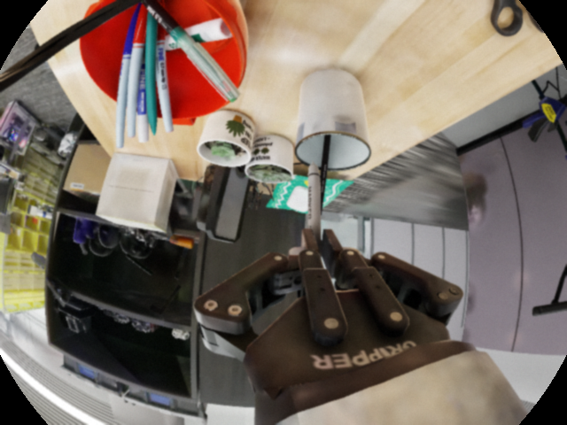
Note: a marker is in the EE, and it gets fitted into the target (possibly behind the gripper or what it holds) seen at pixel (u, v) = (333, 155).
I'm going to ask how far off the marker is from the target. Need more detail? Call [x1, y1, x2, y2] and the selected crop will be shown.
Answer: [180, 60, 400, 280]
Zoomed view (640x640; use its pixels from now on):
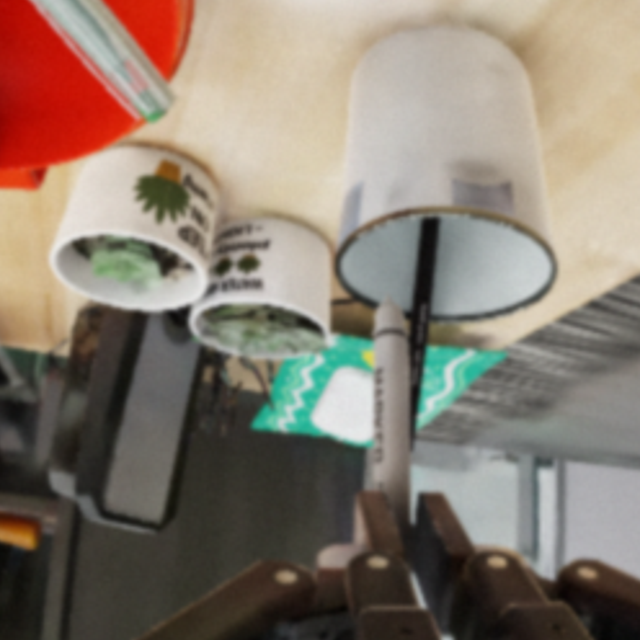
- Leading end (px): (388, 294)
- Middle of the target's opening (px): (446, 277)
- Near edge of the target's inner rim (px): (451, 215)
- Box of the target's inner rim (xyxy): [341, 216, 551, 323]
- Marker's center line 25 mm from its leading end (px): (390, 361)
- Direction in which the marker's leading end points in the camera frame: [0.03, -0.92, 0.39]
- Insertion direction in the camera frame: [0.08, -0.97, 0.24]
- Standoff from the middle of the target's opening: 9.2 mm
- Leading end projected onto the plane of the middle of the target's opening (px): (388, 269)
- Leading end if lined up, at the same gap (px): (446, 301)
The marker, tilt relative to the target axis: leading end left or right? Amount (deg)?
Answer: 4° left
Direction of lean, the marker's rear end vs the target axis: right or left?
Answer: Right
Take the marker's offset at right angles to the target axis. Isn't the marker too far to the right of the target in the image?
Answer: No
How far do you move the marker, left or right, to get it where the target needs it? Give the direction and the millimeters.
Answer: 18.8 mm right
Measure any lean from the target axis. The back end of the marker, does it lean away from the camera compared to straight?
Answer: No
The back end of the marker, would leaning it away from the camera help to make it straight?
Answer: Yes
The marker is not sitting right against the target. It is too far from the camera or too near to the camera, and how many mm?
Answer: Too near to the camera, by 4.0 mm.
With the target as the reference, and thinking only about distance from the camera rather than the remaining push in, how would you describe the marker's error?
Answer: Closer to the camera than the target
